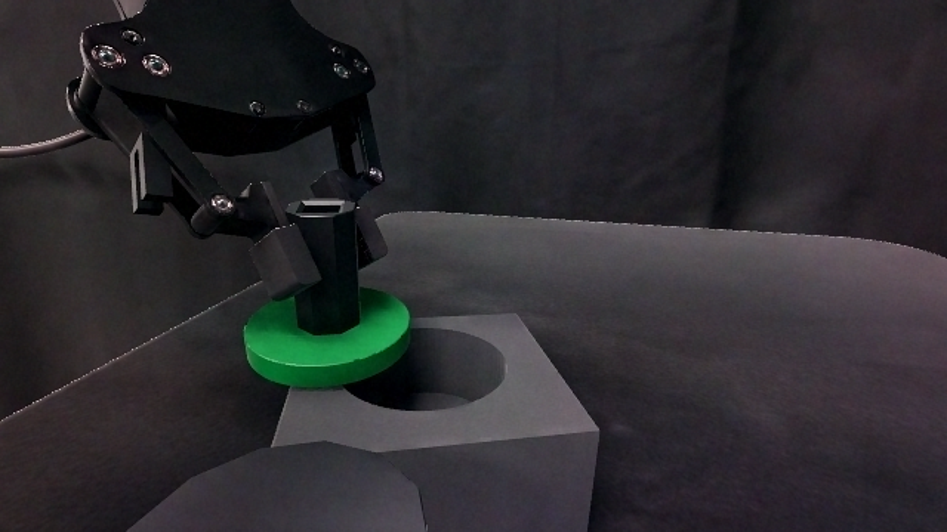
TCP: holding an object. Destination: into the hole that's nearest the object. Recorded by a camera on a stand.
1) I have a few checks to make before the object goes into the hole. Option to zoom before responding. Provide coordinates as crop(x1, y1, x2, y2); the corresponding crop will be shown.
crop(50, 0, 580, 530)
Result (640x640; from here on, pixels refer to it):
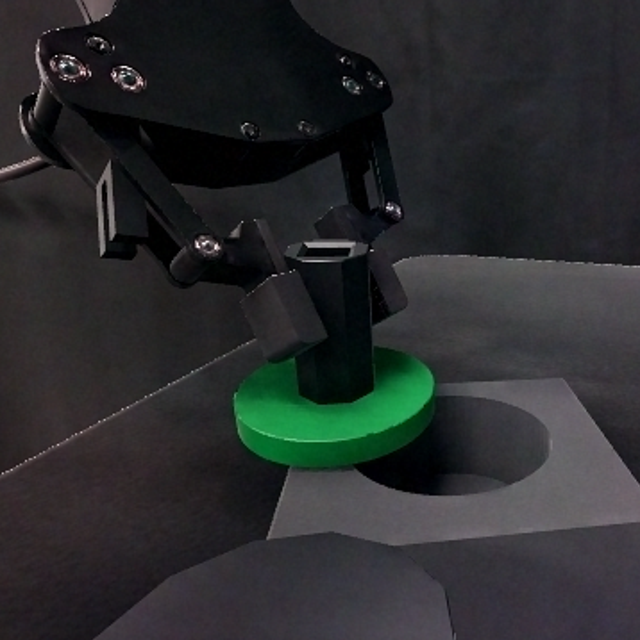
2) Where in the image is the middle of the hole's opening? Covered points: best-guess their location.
[451, 437]
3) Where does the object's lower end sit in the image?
[340, 409]
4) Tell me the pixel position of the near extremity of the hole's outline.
[463, 495]
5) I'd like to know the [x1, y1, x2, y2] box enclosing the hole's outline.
[346, 395, 551, 495]
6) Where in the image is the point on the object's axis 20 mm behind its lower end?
[335, 347]
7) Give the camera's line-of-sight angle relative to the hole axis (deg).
62
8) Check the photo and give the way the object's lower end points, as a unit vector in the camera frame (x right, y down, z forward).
[-0.05, 0.92, 0.39]
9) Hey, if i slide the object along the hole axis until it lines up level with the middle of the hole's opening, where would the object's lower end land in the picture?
[341, 422]
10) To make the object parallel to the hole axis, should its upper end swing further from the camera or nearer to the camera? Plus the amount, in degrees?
6° further
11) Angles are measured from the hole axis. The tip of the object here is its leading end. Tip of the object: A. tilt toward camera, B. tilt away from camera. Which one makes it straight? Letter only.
A
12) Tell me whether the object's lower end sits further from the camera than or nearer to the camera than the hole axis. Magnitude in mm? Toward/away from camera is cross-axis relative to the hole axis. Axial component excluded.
13.7 mm further
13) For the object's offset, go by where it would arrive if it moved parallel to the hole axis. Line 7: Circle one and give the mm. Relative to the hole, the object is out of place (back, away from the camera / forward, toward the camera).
Back, away from the camera, 13.7 mm
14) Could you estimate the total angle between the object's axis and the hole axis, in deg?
6
